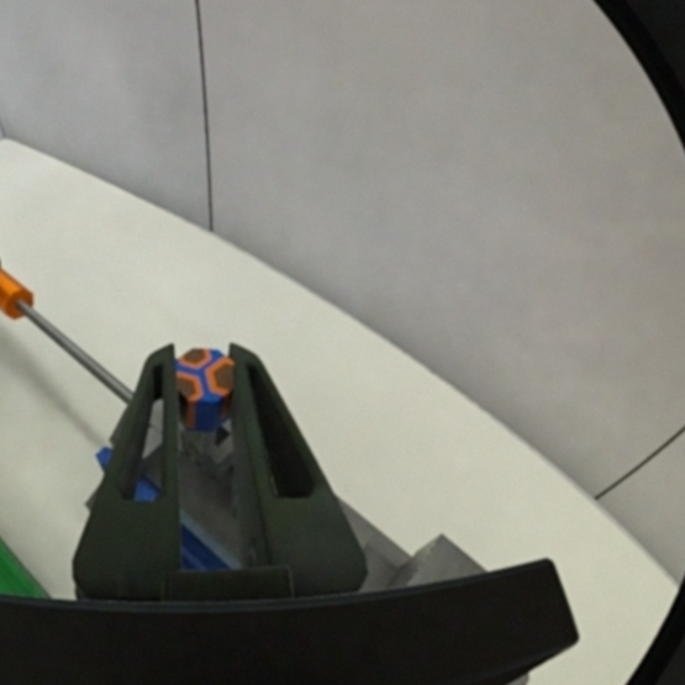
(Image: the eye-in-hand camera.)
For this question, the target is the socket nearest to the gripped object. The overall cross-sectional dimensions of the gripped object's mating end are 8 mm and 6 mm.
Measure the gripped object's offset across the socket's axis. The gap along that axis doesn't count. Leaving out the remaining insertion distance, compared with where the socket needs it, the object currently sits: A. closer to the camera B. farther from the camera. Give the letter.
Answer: A
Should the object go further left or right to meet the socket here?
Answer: right
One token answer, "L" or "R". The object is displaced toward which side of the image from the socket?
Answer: L
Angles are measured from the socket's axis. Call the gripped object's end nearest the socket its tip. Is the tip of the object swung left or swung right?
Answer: It's swung left.
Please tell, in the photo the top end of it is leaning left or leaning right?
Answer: right
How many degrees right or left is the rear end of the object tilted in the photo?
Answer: 2.5° right.
